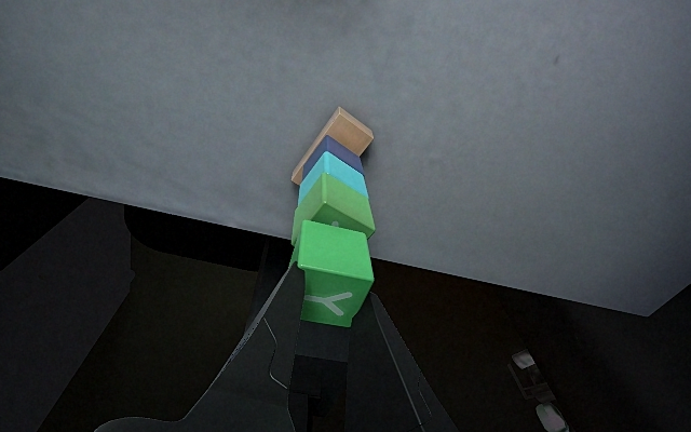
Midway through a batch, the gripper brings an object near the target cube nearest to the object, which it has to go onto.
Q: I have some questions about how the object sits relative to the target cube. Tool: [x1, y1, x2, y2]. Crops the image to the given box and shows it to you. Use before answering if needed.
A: [220, 130, 410, 320]
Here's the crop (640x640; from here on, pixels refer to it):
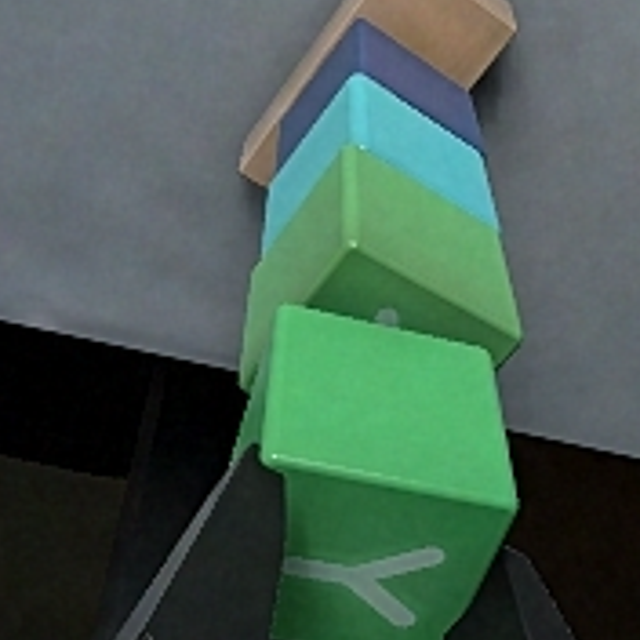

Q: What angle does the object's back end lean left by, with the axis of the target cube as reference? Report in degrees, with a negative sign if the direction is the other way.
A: 1

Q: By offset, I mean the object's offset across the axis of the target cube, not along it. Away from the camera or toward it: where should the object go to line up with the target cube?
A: Toward it

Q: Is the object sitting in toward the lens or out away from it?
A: out

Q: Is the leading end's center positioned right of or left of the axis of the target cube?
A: Left

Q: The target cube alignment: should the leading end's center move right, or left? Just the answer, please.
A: Right

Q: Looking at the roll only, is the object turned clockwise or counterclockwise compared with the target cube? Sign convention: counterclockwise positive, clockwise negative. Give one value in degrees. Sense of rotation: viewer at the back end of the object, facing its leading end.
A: 18

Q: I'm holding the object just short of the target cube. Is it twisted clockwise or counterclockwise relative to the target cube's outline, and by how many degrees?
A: Counterclockwise, 18 degrees.

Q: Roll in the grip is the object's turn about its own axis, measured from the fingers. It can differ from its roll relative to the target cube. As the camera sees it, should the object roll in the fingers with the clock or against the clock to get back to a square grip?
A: with the clock

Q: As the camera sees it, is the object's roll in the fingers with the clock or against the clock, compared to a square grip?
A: against the clock

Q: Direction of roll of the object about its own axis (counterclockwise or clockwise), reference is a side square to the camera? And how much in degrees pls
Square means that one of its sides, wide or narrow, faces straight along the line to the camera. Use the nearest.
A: Clockwise, 16 deg
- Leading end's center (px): (357,407)
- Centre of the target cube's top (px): (380,365)
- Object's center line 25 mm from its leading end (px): (358,545)
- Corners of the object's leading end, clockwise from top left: (277,297), (494,346), (426,502), (228,464)
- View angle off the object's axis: 40 deg
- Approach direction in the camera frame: [-0.07, -0.56, 0.83]
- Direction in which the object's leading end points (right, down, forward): [-0.06, -0.55, 0.83]
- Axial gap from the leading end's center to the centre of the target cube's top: 3.1 mm
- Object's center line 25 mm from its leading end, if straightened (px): (361,546)
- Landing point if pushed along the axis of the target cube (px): (357,392)
